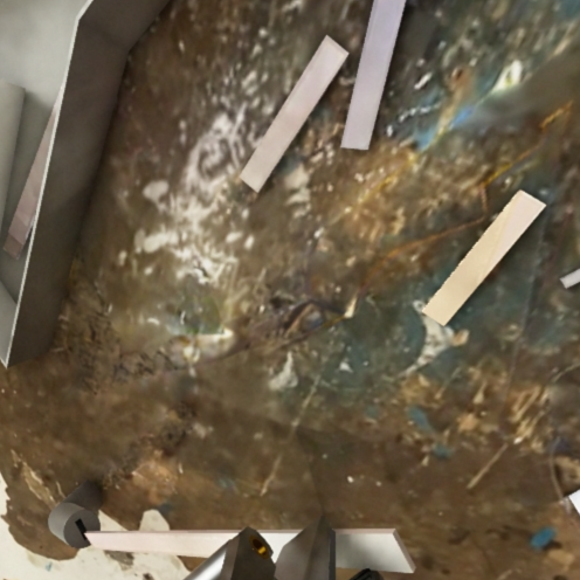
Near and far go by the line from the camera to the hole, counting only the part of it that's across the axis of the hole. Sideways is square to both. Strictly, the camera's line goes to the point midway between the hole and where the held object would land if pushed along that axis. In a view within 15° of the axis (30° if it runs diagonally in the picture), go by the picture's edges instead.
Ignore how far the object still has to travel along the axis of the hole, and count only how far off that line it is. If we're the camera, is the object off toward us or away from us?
away from us

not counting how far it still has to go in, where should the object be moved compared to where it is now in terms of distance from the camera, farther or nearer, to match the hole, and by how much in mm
nearer, 4.4 mm

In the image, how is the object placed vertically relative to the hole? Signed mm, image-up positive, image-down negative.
-4.0 mm

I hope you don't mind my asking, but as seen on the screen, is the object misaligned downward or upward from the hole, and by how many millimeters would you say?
Downward, 4.0 mm

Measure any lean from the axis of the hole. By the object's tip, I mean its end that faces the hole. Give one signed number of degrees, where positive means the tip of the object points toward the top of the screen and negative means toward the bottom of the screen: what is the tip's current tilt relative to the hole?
-10

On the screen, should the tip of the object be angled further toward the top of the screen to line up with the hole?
Yes
